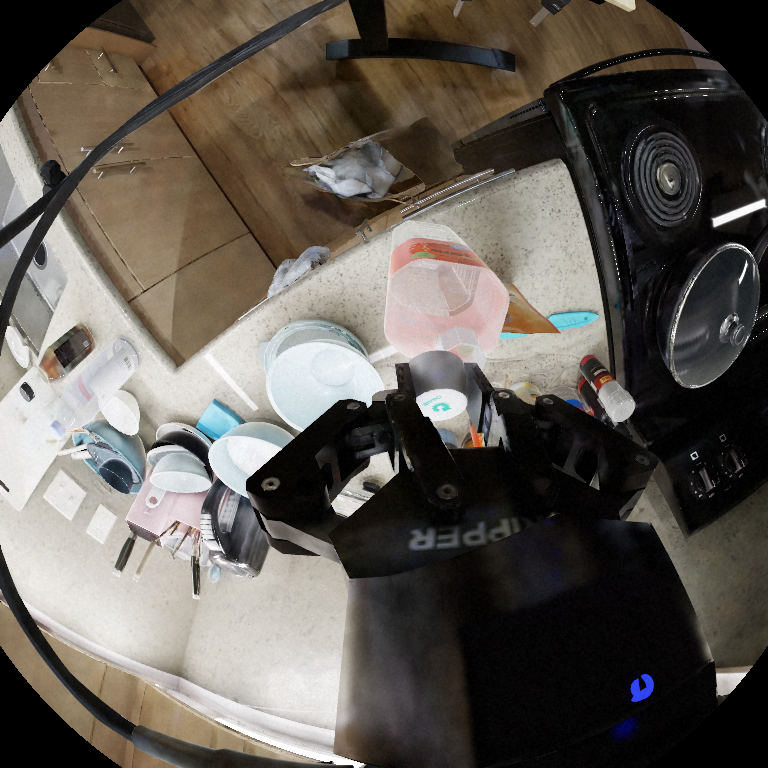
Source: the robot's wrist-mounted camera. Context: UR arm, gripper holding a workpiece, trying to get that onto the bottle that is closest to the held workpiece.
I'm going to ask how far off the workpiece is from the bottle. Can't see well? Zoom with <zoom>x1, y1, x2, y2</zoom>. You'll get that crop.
<zoom>350, 320, 510, 480</zoom>
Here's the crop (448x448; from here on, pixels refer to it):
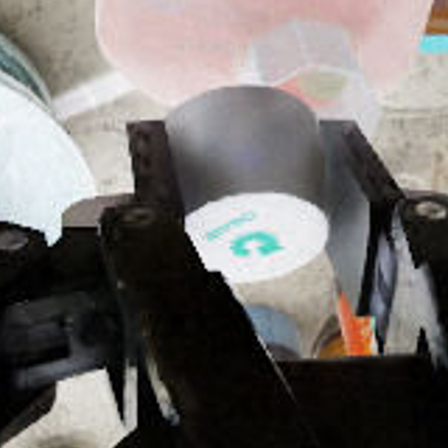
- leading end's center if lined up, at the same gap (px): [320, 135]
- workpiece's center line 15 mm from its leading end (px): [245, 204]
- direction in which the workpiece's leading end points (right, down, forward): [-0.01, -0.79, 0.61]
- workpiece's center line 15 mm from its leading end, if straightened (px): [244, 188]
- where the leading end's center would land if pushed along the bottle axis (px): [234, 126]
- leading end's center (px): [236, 141]
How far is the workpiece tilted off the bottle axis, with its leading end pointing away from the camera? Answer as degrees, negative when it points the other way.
-16
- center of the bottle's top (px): [315, 121]
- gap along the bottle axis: 5.3 mm
